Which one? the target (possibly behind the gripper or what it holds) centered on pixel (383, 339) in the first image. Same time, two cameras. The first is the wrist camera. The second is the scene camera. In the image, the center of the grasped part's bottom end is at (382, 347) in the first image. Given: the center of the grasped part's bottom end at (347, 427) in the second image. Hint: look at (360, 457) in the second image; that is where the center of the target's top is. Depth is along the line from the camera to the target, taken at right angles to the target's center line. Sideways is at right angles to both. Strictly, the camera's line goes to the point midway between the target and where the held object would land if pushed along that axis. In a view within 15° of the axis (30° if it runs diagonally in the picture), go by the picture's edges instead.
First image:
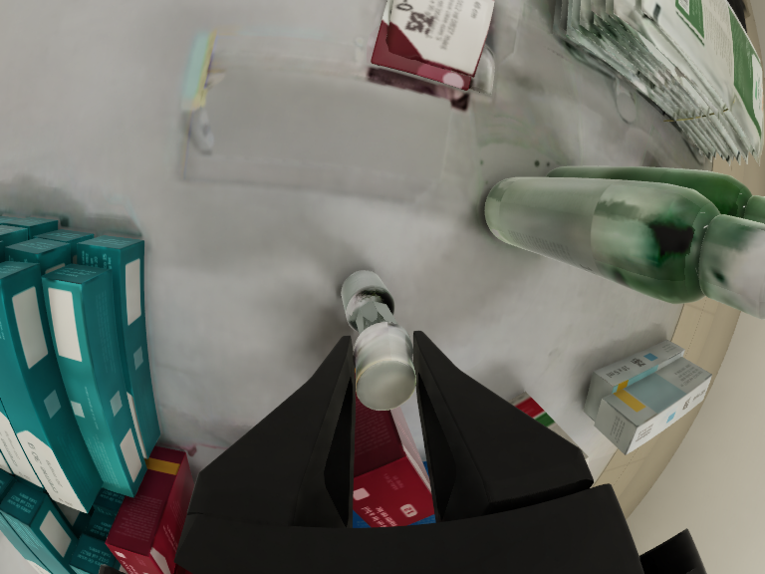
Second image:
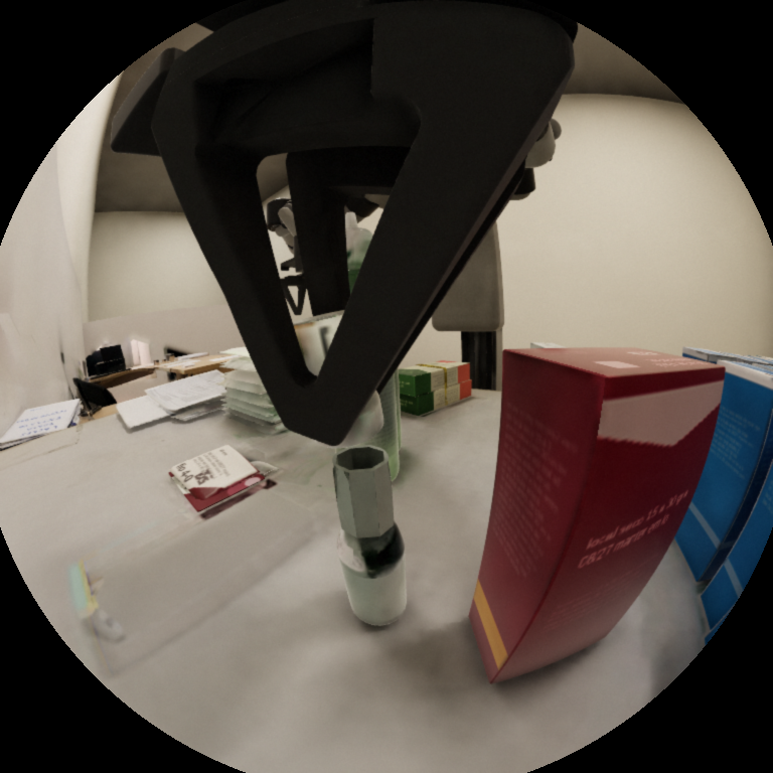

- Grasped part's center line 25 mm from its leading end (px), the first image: (385, 379)
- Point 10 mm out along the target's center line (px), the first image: (388, 351)
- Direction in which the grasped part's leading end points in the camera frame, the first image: [-0.04, -0.22, 0.97]
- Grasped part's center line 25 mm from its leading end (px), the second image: (324, 334)
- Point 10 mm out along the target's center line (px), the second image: (356, 424)
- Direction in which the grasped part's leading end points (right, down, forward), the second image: [0.17, 0.93, 0.33]
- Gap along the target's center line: 10 mm
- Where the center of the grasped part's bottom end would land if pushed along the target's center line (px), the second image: (351, 460)
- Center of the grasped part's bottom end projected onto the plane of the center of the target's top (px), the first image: (377, 336)
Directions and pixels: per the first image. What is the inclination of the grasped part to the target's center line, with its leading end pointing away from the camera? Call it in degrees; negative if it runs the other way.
7
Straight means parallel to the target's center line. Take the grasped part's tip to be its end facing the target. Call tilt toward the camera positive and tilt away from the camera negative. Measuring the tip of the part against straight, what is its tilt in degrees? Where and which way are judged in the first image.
-7°
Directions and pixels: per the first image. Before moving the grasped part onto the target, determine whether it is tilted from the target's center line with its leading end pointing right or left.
Right
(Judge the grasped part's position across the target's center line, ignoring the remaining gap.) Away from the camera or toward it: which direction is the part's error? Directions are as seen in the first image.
Toward the camera.
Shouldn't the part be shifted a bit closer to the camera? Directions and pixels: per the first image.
No
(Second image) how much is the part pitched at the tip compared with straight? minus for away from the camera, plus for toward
-5°
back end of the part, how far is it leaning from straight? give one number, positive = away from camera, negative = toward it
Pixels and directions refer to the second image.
-5°
